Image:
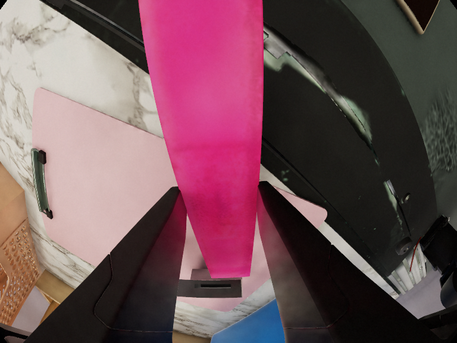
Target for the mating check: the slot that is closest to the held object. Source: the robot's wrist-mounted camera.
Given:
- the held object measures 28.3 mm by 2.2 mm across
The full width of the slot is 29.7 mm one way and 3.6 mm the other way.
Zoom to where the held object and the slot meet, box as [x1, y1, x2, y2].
[120, 123, 340, 343]
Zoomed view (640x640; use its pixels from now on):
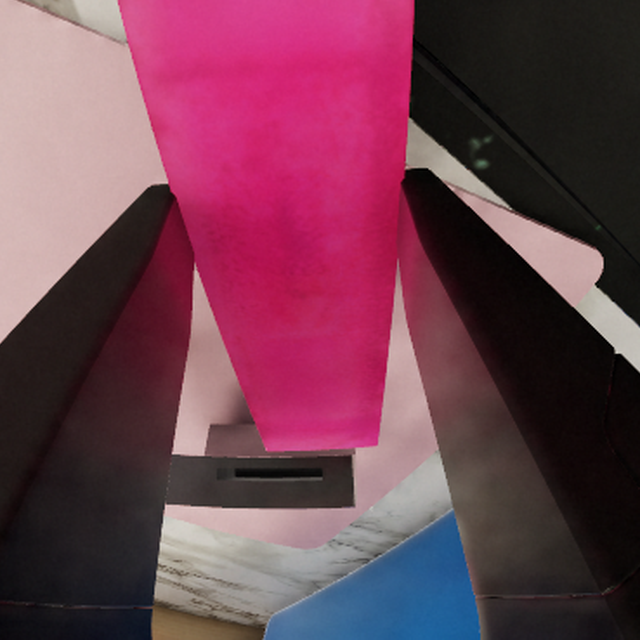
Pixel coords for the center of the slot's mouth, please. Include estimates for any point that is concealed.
[268, 475]
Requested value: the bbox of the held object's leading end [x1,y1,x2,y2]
[267, 439, 377, 452]
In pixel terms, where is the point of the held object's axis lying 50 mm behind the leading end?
[309, 358]
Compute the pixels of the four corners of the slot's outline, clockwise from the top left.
[216, 467], [322, 467], [322, 480], [216, 480]
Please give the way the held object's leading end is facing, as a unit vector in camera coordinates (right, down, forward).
[0.05, 0.77, 0.64]
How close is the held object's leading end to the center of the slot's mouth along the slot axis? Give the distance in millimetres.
Can't tell exactly when looking along the axis: about 0 to 16 mm. A side view would settle it.
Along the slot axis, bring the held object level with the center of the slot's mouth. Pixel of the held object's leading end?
[325, 447]
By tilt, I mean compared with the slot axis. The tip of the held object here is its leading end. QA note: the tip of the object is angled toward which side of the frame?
Left
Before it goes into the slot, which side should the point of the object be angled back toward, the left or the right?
It should be angled back toward the right.
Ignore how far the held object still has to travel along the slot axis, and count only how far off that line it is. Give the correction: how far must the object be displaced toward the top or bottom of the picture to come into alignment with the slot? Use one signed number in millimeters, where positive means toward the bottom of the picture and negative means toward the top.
+8.3 mm
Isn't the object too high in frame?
Yes
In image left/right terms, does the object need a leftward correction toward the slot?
Yes
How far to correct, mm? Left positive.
15.7 mm
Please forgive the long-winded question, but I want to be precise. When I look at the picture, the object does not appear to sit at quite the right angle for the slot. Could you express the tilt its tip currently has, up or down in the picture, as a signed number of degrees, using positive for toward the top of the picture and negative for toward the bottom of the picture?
-18°
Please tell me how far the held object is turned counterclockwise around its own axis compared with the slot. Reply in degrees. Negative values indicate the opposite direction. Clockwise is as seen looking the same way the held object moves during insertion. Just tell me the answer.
1
